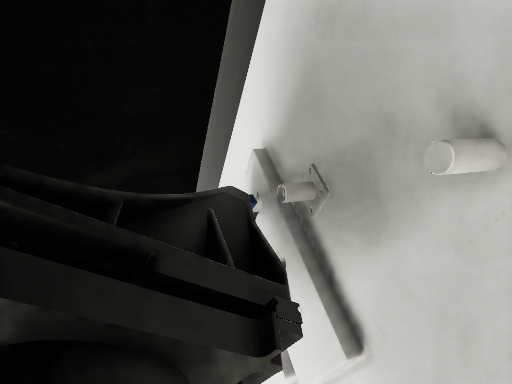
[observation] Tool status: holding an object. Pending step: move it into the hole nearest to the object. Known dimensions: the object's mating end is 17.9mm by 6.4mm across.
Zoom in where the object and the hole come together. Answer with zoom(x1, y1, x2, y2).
zoom(210, 170, 310, 270)
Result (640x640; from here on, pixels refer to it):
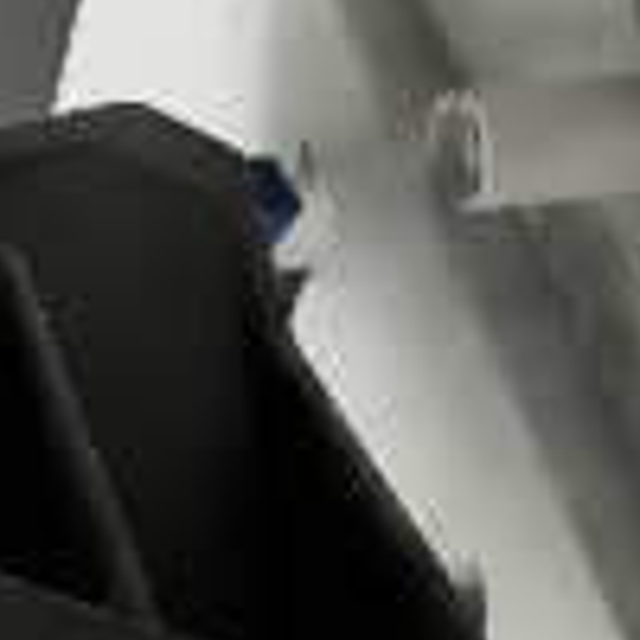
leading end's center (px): (237, 246)
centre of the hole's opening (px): (290, 245)
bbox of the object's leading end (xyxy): [173, 155, 306, 335]
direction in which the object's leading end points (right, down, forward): [0.70, 0.02, 0.71]
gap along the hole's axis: 5 mm
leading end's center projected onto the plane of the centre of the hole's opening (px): (288, 241)

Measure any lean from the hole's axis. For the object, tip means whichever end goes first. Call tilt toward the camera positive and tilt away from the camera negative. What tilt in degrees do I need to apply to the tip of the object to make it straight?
+23°

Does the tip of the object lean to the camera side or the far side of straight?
It leans to the far side, by 23°.

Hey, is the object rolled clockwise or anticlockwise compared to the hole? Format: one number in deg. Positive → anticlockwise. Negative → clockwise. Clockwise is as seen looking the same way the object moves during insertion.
2

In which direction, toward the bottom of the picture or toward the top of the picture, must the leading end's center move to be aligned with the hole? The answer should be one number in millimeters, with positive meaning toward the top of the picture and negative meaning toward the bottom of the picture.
0
